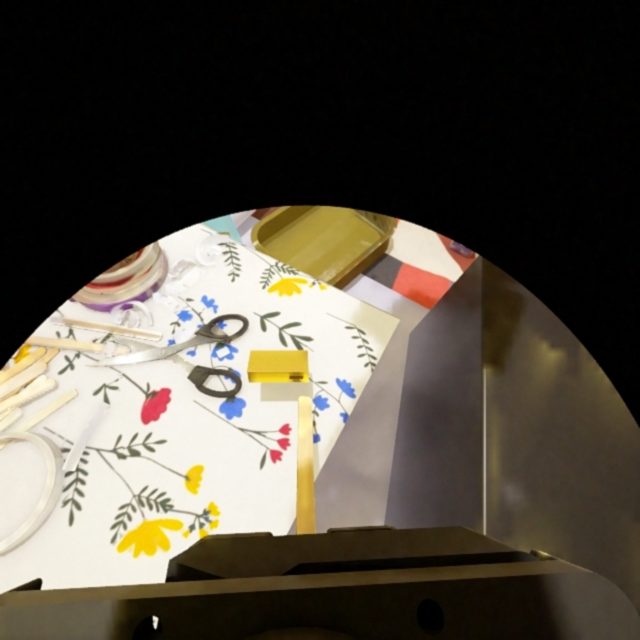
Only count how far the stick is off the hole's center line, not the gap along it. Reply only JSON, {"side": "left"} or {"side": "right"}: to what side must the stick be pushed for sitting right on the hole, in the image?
{"side": "left"}
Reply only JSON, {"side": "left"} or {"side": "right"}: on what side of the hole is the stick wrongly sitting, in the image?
{"side": "right"}
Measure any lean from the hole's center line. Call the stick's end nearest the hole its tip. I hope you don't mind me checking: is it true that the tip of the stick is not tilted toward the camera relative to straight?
Yes
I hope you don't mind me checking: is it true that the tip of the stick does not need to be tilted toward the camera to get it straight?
No
